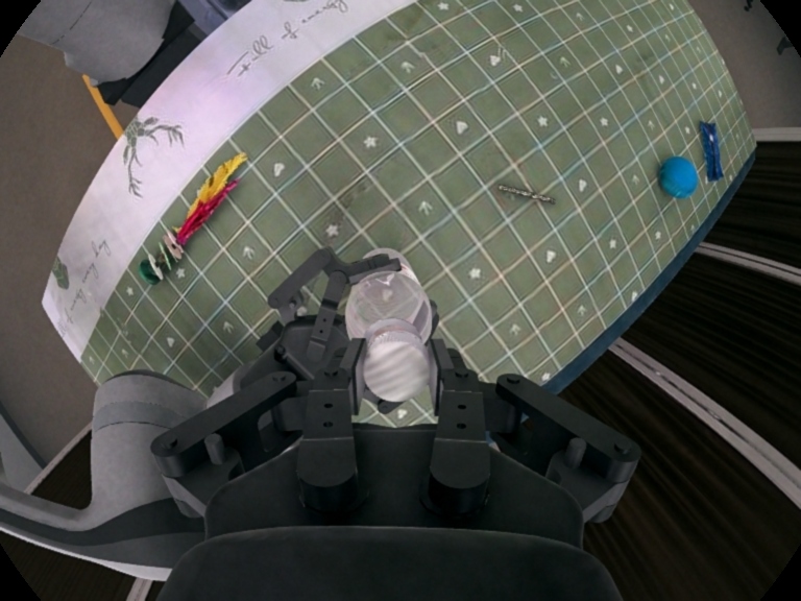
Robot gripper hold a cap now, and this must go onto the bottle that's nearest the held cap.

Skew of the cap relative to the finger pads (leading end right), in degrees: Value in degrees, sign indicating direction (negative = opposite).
0
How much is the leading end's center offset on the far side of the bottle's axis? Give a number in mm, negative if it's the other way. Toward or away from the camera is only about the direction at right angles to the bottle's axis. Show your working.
Leading end at (397, 360), bottle at (392, 347)
Gap along the axis ≈ 14.9 mm
Pushed straight on, it lands at (395, 347)
Its miss has a component of 0.7 px away from the camera
Scale that way ≈ 1.68 px/mm
Offset = 0.7 / 1.68 = 0.4 mm
=> 0.4
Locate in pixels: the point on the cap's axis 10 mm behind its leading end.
(396, 367)
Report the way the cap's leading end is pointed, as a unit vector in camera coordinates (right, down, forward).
[0.01, -0.19, 0.98]
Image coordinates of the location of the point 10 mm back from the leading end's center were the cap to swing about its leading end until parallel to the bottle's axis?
(398, 369)
